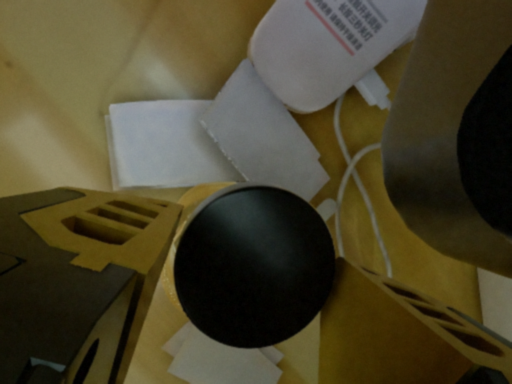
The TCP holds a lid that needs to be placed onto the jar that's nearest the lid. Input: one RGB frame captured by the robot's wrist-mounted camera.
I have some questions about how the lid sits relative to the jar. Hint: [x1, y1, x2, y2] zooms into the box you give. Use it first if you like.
[60, 70, 370, 380]
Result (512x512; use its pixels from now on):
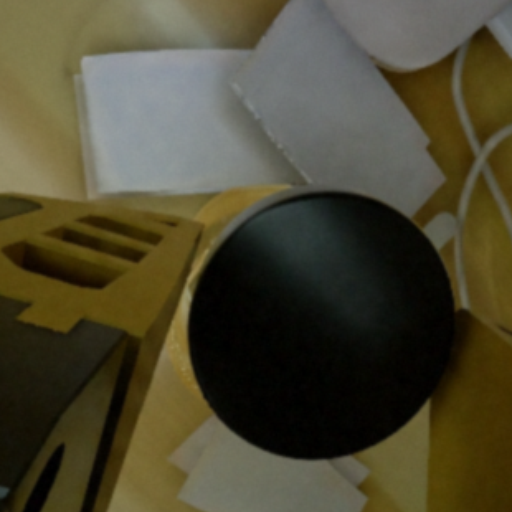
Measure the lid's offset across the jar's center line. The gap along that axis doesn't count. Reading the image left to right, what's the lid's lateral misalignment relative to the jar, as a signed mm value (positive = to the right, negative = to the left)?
+10.0 mm
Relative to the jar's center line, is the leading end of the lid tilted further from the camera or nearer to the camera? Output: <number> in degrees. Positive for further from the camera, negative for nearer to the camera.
3
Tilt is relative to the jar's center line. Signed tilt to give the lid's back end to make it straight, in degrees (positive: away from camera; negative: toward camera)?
+3°
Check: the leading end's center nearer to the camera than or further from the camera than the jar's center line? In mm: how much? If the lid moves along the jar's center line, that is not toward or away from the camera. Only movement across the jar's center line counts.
5.7 mm nearer
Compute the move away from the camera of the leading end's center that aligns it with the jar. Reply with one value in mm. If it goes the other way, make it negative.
5.7
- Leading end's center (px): (316, 306)
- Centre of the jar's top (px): (272, 329)
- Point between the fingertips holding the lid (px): (327, 285)
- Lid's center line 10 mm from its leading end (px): (323, 323)
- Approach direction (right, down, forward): [-0.14, -0.18, 0.97]
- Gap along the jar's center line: 7.6 mm
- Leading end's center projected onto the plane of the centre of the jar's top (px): (311, 294)
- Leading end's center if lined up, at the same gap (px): (273, 344)
